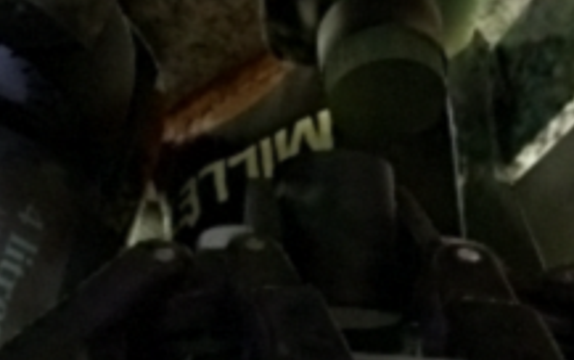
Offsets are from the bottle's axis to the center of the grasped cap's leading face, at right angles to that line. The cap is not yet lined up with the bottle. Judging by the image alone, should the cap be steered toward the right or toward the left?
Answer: Toward the right
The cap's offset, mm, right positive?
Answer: -14.6 mm
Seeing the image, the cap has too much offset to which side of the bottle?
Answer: The left
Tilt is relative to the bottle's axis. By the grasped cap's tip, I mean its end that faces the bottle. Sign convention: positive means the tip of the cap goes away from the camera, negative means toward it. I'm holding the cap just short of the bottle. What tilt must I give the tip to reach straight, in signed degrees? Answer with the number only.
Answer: 18.0
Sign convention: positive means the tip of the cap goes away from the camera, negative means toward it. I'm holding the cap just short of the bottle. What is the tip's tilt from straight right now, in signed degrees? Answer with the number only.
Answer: -18.0
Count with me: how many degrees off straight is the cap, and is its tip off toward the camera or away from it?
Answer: 18.0 degrees, toward the camera.
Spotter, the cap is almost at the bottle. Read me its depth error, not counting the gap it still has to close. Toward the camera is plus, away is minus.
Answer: -18.5 mm
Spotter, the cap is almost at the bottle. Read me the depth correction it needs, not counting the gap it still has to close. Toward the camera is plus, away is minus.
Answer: +18.5 mm
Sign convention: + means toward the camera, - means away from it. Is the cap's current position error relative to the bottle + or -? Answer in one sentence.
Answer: The error is -.
